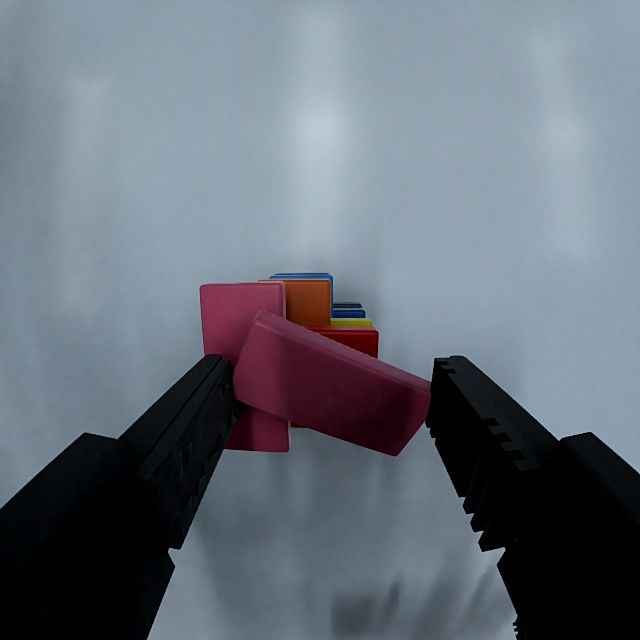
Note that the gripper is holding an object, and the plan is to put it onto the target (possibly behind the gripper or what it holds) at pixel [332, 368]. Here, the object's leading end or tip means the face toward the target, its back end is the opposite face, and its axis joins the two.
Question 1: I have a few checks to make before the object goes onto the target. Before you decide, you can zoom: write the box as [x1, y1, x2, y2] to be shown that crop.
[170, 230, 460, 520]
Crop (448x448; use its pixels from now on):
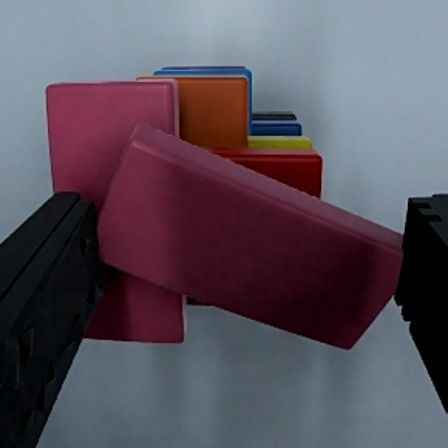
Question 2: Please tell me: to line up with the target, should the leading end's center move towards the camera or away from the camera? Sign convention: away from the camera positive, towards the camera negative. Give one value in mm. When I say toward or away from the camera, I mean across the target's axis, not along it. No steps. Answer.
-0.3
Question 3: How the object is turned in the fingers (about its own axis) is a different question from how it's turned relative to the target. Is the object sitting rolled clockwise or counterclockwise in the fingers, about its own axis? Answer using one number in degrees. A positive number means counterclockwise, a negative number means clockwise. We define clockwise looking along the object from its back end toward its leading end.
-25
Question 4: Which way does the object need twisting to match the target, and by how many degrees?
Counterclockwise, 24°
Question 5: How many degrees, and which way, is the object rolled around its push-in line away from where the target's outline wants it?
24° clockwise.
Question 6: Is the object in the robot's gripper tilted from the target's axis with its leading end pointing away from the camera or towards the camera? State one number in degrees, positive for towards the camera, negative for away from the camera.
11
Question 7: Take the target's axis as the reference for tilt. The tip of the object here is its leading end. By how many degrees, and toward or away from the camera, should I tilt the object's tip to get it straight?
11 degrees, away from the camera.
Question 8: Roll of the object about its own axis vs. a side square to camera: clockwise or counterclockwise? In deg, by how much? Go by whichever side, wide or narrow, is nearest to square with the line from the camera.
28° clockwise
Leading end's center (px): (253, 236)
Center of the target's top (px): (251, 214)
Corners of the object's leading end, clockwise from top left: (139, 119), (409, 234), (343, 325), (94, 231)
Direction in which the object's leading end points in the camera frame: [0.02, -0.37, 0.93]
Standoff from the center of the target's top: 9.0 mm
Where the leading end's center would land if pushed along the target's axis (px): (252, 216)
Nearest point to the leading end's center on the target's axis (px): (252, 234)
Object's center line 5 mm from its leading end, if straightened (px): (254, 249)
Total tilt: 11°
